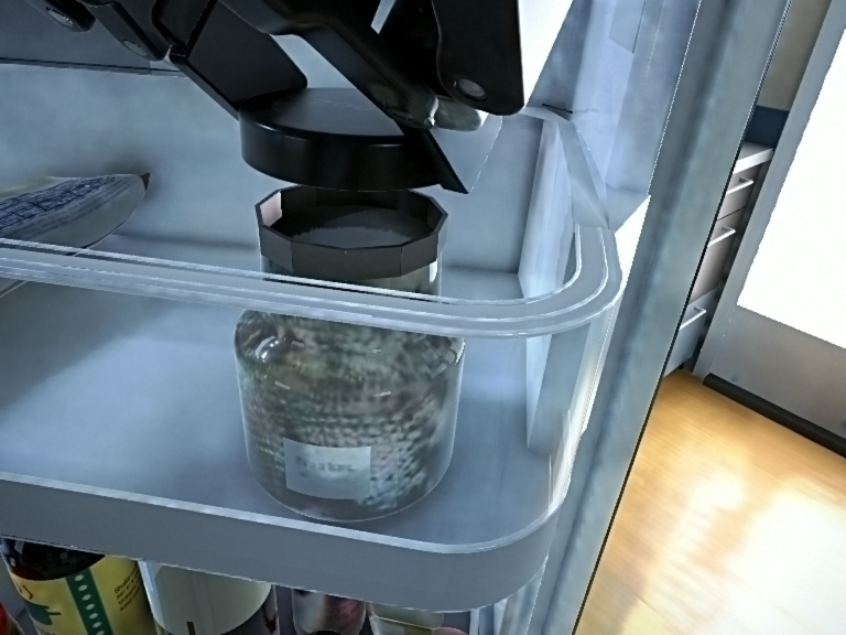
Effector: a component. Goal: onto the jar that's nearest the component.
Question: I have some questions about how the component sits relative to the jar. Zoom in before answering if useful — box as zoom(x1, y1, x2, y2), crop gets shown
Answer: zoom(140, 40, 460, 360)
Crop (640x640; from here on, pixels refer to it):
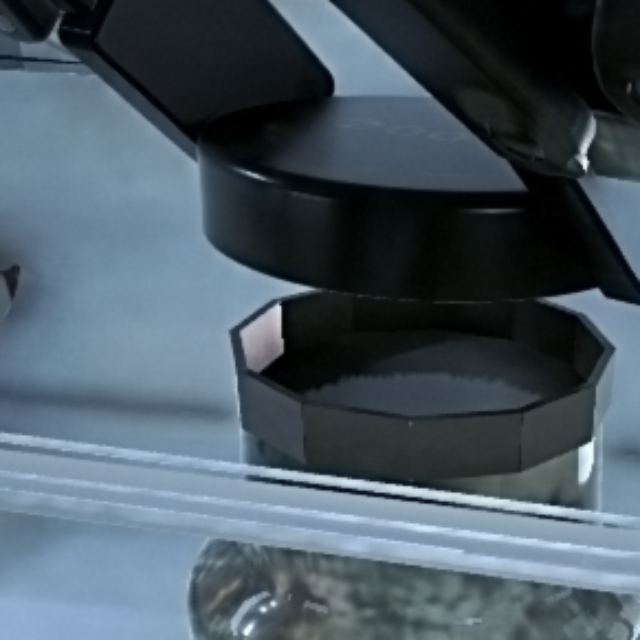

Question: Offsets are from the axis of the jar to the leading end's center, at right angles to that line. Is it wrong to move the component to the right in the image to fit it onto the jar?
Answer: Yes

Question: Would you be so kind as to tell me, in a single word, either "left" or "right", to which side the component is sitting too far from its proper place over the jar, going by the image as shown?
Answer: right

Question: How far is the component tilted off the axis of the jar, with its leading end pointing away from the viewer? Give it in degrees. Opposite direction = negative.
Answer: -1

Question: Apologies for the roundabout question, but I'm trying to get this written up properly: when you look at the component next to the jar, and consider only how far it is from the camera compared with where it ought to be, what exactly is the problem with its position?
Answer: It's too far from the camera

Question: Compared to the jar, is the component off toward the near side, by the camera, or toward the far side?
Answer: Toward the far side, 1.7 mm.

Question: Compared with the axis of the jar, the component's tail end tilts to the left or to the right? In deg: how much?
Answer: 0°

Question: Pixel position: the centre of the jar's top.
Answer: [424, 338]

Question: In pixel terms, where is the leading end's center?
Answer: [434, 230]

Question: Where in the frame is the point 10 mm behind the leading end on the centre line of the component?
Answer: [435, 152]

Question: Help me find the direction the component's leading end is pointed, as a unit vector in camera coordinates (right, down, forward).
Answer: [-0.07, 0.86, 0.51]

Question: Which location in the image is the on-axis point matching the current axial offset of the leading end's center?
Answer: [426, 233]

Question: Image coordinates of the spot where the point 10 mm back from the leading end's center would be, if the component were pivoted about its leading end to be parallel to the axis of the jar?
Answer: [435, 152]
